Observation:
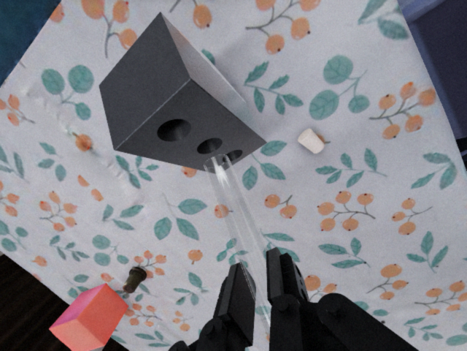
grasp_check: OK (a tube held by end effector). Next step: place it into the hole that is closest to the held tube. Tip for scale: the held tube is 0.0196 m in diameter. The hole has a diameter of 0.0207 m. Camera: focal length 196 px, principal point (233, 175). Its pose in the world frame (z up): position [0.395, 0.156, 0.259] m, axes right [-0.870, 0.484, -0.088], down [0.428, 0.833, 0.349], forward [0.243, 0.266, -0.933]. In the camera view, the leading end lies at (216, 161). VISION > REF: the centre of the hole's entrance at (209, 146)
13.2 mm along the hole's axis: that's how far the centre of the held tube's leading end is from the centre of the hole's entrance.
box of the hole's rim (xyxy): [197, 137, 222, 154]
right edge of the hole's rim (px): (222, 141)
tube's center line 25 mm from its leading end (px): (227, 190)
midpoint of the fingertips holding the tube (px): (260, 275)
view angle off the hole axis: 60°
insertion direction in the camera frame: [-0.39, -0.86, 0.33]
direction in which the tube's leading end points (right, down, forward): [-0.37, -0.87, 0.33]
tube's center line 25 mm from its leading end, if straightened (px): (228, 190)
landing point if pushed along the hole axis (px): (209, 147)
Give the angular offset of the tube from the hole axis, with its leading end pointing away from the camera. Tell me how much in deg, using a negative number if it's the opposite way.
0
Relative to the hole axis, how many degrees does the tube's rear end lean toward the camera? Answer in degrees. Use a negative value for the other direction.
0
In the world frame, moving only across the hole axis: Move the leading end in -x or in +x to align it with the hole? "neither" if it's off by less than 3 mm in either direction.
neither
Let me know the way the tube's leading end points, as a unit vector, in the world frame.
[0.03, -0.81, -0.58]
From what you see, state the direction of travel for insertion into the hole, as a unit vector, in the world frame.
[0.05, -0.82, -0.57]
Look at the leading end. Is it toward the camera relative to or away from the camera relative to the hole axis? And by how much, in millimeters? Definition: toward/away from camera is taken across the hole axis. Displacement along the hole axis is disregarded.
1.5 mm away
